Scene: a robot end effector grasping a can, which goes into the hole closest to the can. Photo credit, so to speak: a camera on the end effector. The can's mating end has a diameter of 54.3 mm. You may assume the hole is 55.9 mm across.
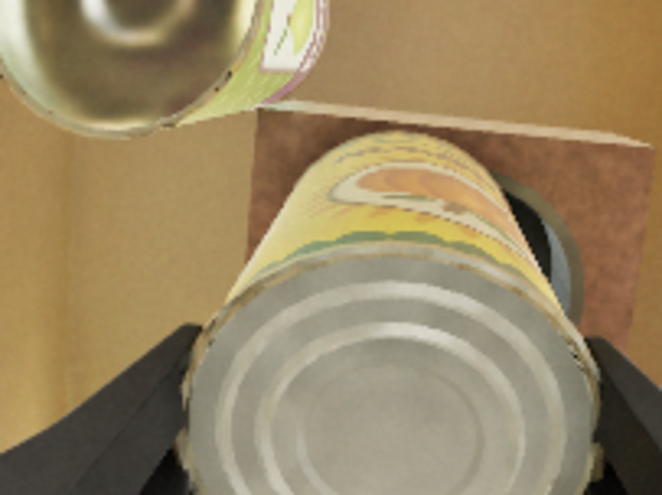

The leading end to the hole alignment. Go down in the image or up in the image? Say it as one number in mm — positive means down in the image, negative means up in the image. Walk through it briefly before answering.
Leading end at (396, 249), hole at (455, 295)
Gap along the axis ≈ 7.7 mm
Pushed straight in, it lands at (397, 242)
Its miss has a component of 53.9 px up in the image
Scale that way ≈ 4.04 px/mm
Offset = 53.9 / 4.04 = 13.3 mm
=> 13.3
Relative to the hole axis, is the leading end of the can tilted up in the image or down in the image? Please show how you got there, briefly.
Leading end at (396, 249)
50 mm back along its center line: (393, 334)
If it were straight, that would be at (387, 314)
The difference has a component of 20.4 px down in the image
At about 5.63 px/mm, that's 20.4 / 5.63 = 3.6 mm
Its tail end leans asin(3.6 / 50) = 4° that way, so its leading end points up in the image
=> up
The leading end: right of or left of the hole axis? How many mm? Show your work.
Leading end at (396, 249), hole at (455, 295)
Gap along the axis ≈ 7.7 mm
Pushed straight in, it lands at (397, 242)
Its miss has a component of 57.8 px left
Scale that way ≈ 4.21 px/mm
Offset = 57.8 / 4.21 = 13.7 mm
=> 13.7 mm left
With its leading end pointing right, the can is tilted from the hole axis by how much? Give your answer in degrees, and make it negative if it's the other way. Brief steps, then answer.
Leading end at (396, 249)
50 mm back along its center line: (393, 334)
If it were straight, that would be at (387, 314)
The difference has a component of 6.2 px right
At about 6.01 px/mm, that's 6.2 / 6.01 = 1.0 mm
Its tail end leans asin(1.0 / 50) = 1° that way, so its leading end points left
=> -1
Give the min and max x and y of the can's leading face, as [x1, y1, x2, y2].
[278, 131, 515, 357]
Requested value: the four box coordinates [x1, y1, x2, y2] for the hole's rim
[339, 181, 570, 401]
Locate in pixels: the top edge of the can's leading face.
(396, 130)
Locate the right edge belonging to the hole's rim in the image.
(571, 293)
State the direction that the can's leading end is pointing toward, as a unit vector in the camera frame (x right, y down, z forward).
[-0.01, -0.10, 1.00]
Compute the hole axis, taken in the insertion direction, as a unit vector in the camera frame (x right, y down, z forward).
[0.01, -0.02, 1.00]
